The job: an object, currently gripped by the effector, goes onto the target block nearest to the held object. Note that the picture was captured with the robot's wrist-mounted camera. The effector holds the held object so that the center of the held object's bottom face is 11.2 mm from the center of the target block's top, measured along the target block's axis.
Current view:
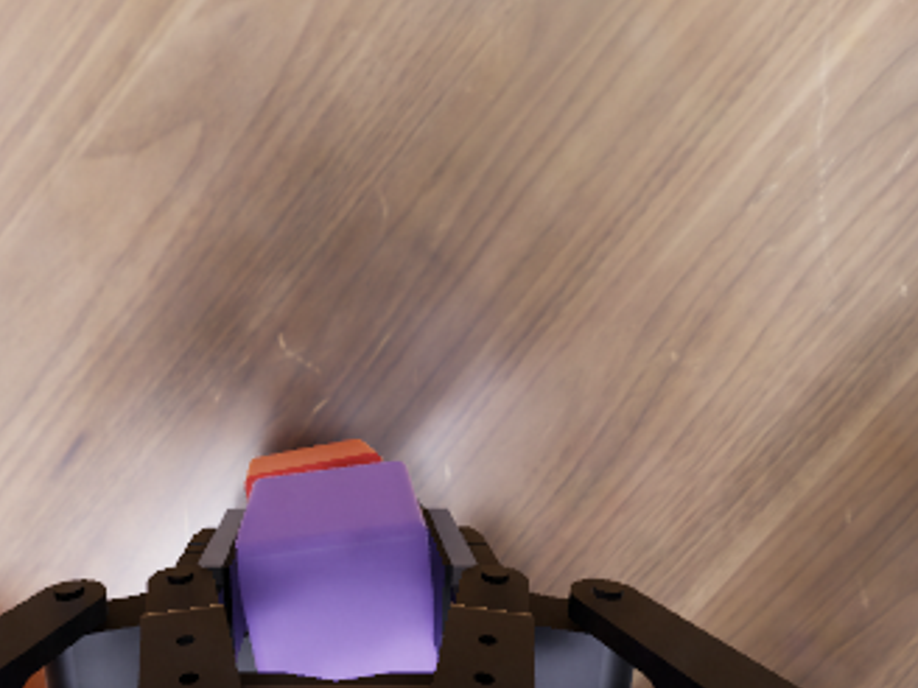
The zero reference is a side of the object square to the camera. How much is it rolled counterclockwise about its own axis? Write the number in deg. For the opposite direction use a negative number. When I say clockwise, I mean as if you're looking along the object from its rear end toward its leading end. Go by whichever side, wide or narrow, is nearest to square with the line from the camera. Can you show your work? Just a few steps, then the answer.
Across its leading end, its midline runs from [266, 543] to [411, 525]
Square to the camera, that would run from [265, 536] to [412, 533]
So it's rolled about 7° counterclockwise
So: 7

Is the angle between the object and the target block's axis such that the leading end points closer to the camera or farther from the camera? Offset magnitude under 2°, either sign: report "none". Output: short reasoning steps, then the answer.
Leading end at [338, 534]
30 mm back along its center line: [339, 593]
If it were straight, that would be at [351, 568]
The difference has a component of 21.6 px farther from the camera
At about 4.11 px/mm, that's 21.6 / 4.11 = 5.3 mm
Its rear end leans asin(5.3 / 30) = 10° that way, so its leading end points closer to the camera
So: closer

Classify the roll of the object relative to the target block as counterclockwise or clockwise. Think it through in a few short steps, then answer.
Across its leading end, its midline runs from [266, 543] to [411, 525]
Matched to the target block, that would run from [267, 546] to [411, 523]
So it's rolled about 2° clockwise
So: clockwise

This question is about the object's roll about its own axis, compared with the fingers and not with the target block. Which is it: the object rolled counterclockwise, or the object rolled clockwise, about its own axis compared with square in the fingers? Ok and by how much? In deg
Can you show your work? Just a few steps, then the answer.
Across its leading end, its midline runs from [266, 543] to [411, 525]
Square in the fingers, that would run from [265, 535] to [412, 534]
So it's rolled about 8° counterclockwise
So: counterclockwise, 8°
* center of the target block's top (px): [325, 532]
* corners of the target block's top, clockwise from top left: [243, 480], [379, 452], [402, 581], [272, 609]
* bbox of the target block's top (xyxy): [243, 452, 402, 609]
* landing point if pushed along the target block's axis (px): [335, 525]
